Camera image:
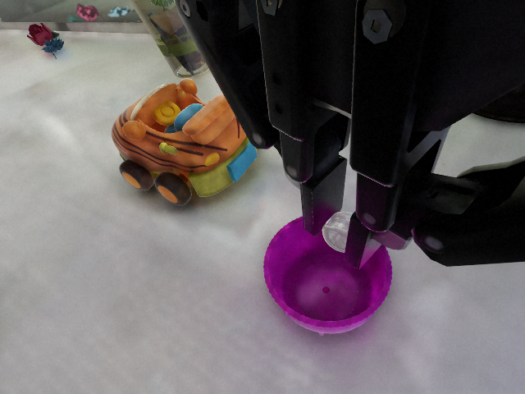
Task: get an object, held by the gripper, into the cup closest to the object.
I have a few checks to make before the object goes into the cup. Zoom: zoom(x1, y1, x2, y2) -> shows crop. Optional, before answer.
zoom(200, 100, 490, 390)
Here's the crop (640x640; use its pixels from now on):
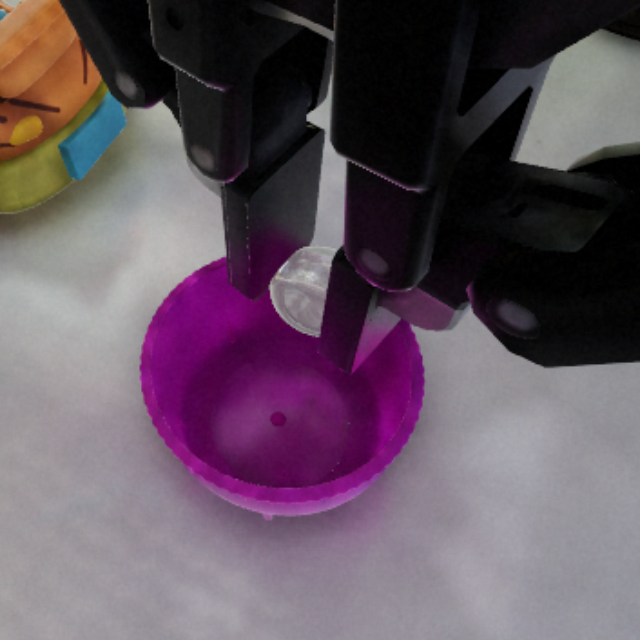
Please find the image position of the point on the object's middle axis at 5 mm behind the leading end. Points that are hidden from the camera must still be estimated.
(321, 283)
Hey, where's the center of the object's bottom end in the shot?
(319, 296)
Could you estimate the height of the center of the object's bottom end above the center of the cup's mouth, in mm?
5.0 mm
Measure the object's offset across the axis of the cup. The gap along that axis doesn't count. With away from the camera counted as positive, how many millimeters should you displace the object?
-12.2 mm
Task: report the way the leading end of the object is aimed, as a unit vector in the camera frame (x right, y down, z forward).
[0.15, 0.61, 0.77]
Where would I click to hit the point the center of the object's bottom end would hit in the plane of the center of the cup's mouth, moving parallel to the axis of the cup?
(319, 308)
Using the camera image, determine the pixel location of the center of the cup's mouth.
(274, 355)
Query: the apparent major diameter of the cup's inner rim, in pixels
263 px
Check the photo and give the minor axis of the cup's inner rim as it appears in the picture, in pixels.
231 px
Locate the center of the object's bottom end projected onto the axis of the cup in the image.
(274, 344)
